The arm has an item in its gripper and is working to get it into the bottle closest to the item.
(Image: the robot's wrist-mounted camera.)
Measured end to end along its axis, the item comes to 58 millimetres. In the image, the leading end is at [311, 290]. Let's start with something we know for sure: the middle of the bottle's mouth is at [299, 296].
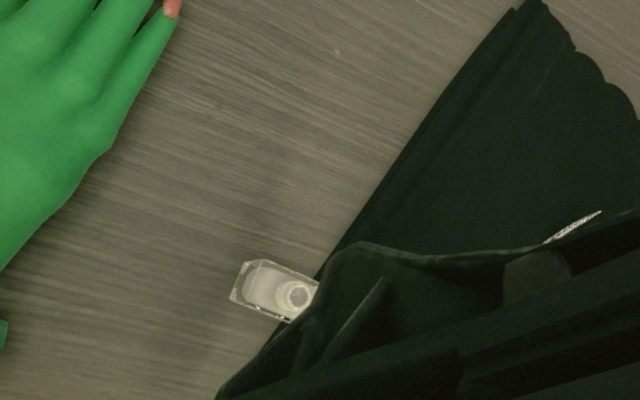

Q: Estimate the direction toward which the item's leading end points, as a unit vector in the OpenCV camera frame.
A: [-0.55, 0.09, 0.83]

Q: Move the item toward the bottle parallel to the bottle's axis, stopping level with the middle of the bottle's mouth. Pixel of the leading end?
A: [309, 289]

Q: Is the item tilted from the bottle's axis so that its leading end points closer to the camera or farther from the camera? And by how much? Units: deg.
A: Unclear from this view: somewhere between 21° closer and 19° farther. I'd look again from closer, or from another side.

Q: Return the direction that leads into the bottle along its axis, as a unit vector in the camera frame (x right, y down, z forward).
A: [-0.39, 0.13, 0.91]

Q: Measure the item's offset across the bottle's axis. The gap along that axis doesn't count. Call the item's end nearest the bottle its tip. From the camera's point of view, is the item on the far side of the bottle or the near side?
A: The far side

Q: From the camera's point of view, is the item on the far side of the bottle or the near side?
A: The far side

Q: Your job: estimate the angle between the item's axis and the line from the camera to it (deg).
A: 32°
